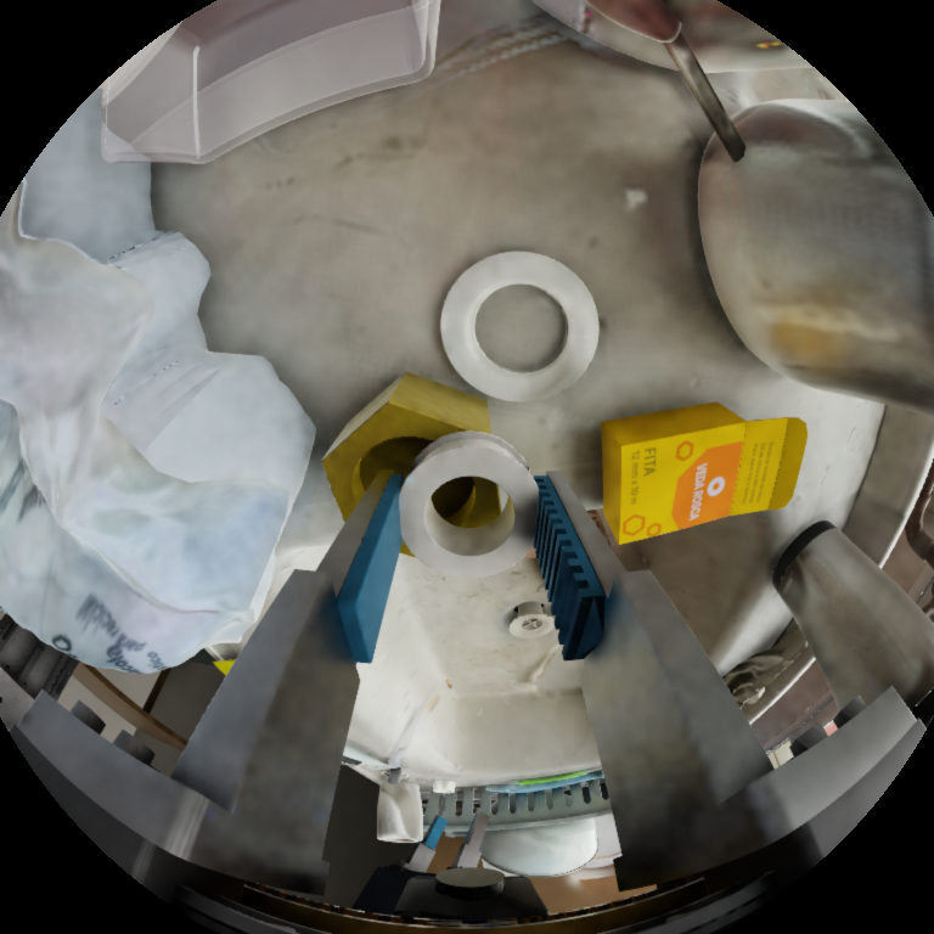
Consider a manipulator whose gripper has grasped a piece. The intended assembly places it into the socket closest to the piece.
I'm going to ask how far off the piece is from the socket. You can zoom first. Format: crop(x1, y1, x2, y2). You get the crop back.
crop(310, 250, 680, 620)
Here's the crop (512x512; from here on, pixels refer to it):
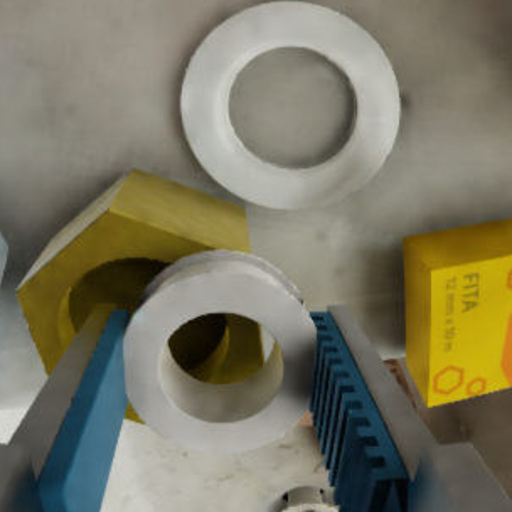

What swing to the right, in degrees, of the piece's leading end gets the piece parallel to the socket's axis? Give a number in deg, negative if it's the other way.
-1

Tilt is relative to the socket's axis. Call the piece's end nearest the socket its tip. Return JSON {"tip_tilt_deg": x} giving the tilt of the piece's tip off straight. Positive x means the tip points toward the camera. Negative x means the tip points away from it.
{"tip_tilt_deg": -11}

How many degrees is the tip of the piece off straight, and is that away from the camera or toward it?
11°, away from the camera

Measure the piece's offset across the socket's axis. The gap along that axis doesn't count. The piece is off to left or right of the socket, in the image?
Right

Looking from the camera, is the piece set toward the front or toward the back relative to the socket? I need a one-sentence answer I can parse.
It is set toward the front.

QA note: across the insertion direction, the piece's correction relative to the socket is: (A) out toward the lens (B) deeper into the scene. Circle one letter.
B

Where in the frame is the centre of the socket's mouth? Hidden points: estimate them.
(141, 336)

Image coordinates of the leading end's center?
(220, 336)

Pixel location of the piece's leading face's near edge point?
(233, 250)

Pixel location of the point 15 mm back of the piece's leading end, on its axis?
(221, 369)

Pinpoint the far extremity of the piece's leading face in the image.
(209, 412)

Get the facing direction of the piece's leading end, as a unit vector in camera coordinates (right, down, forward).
[0.00, -0.33, 0.95]

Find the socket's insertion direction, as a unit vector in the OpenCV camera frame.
[0.00, -0.50, 0.87]
